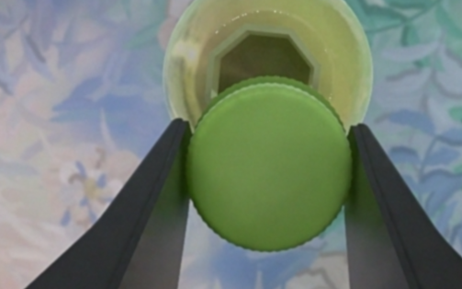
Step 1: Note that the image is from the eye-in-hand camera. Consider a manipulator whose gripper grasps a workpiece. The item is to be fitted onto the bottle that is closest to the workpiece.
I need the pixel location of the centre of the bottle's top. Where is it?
(262, 83)
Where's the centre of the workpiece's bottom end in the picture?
(268, 157)
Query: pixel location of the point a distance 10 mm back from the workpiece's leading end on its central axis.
(268, 165)
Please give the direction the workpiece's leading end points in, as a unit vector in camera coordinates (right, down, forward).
[0.05, -0.18, 0.98]
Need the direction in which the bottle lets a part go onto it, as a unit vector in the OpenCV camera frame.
[0.06, -0.17, 0.98]
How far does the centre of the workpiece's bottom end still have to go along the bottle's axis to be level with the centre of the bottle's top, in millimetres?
Can't tell exactly from nearly end-on: about 8 to 22 mm. A side view would settle it.
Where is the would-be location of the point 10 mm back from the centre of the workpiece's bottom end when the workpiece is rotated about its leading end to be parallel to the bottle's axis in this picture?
(268, 164)
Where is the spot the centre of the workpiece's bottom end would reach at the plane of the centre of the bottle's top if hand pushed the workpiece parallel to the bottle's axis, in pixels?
(269, 149)
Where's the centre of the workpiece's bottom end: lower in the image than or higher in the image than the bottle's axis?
Lower
